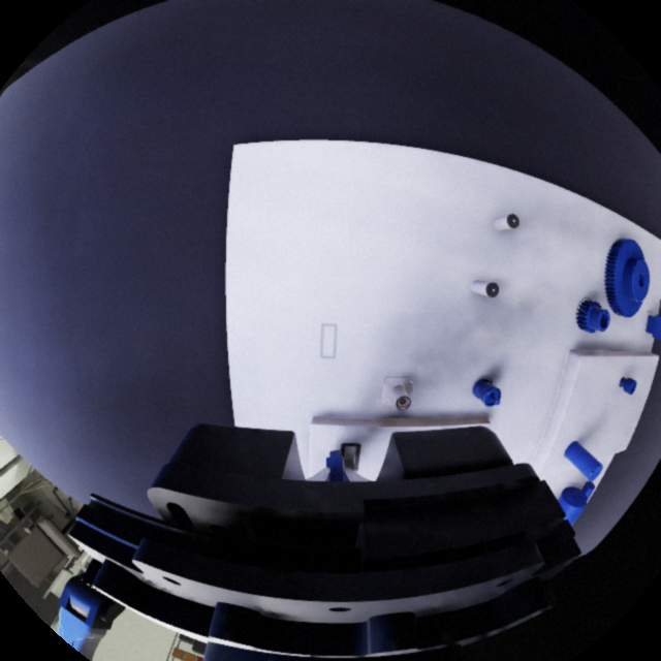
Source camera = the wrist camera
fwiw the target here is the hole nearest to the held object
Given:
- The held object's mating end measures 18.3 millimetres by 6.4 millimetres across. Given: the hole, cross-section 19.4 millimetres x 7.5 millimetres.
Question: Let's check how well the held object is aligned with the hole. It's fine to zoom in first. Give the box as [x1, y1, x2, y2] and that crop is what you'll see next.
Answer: [260, 400, 370, 510]
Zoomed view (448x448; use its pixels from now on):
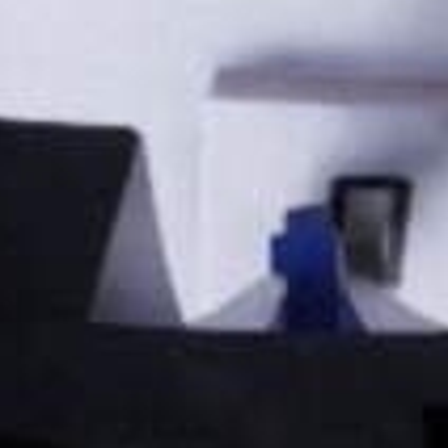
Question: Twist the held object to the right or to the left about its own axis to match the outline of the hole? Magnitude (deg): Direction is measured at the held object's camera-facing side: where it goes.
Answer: 12.2° right
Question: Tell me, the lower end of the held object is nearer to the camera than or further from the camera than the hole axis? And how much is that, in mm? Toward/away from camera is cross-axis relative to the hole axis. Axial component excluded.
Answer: 0.5 mm nearer
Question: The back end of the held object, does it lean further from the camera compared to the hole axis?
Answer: no
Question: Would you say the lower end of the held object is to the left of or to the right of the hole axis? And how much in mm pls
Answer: 7.6 mm left
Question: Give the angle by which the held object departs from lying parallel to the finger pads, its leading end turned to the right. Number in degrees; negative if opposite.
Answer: 0.8
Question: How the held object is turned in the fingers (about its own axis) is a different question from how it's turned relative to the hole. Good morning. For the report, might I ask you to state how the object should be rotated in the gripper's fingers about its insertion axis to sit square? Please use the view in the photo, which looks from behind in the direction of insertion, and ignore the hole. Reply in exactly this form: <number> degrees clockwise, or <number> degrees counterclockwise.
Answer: 9.6 degrees clockwise
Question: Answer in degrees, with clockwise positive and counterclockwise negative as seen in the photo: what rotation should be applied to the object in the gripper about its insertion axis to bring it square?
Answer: +9.6°
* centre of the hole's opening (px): [366, 238]
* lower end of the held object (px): [316, 255]
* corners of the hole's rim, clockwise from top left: [346, 188], [396, 190], [384, 284], [336, 282]
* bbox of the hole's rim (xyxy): [336, 188, 396, 284]
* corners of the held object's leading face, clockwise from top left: [285, 208], [328, 202], [345, 301], [304, 305]
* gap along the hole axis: 4.7 mm
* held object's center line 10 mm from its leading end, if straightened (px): [315, 299]
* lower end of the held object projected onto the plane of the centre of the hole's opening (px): [316, 236]
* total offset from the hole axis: 7.6 mm
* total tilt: 7.9°
